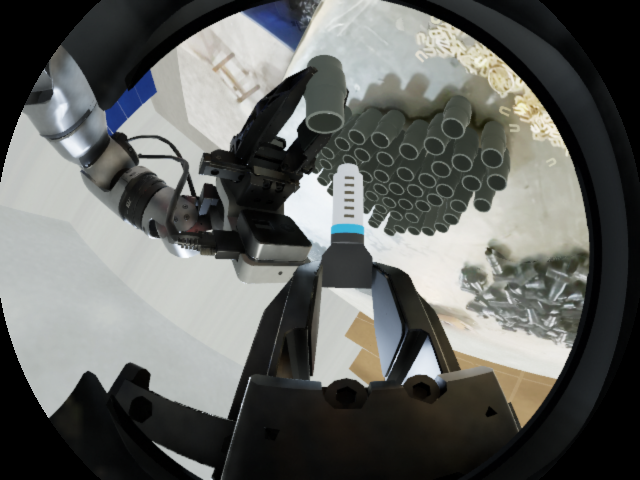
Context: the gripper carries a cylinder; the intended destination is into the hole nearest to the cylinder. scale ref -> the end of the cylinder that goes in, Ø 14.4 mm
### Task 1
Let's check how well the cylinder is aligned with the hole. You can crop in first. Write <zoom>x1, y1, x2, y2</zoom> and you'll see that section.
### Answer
<zoom>220, 80, 440, 300</zoom>
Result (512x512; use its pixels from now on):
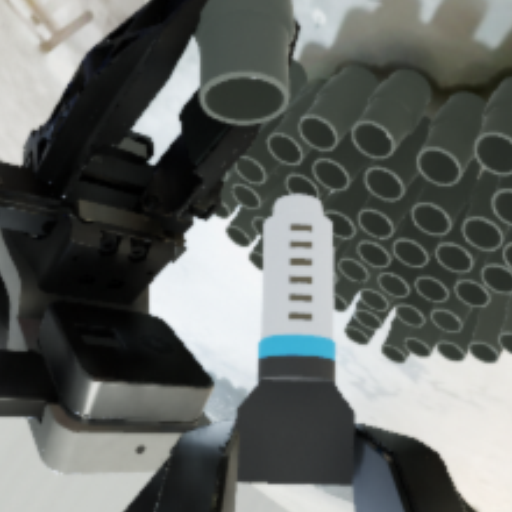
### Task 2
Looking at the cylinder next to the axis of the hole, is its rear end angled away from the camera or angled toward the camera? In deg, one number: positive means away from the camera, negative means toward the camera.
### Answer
-1
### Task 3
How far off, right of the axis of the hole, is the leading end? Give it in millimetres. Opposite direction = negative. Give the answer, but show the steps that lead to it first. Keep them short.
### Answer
Leading end at (298, 204), hole at (244, 101)
Gap along the axis ≈ 26.8 mm
Pushed straight in, it lands at (293, 104)
Its miss has a component of 48.7 px right
Scale that way ≈ 4.3 px/mm
Offset = 48.7 / 4.3 = 11.3 mm
=> 11.3
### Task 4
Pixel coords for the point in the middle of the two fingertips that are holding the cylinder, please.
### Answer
(294, 432)
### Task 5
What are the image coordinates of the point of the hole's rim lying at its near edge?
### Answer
(241, 77)
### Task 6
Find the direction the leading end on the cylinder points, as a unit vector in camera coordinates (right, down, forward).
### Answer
[0.04, -0.99, 0.13]
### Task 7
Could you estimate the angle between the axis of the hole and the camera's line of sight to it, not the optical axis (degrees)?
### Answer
53°
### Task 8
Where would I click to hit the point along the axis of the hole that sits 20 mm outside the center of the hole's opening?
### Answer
(244, 174)
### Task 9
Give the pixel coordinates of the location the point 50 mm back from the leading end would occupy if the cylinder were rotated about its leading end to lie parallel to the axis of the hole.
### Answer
(303, 442)
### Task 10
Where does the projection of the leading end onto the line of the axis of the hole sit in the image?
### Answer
(244, 202)
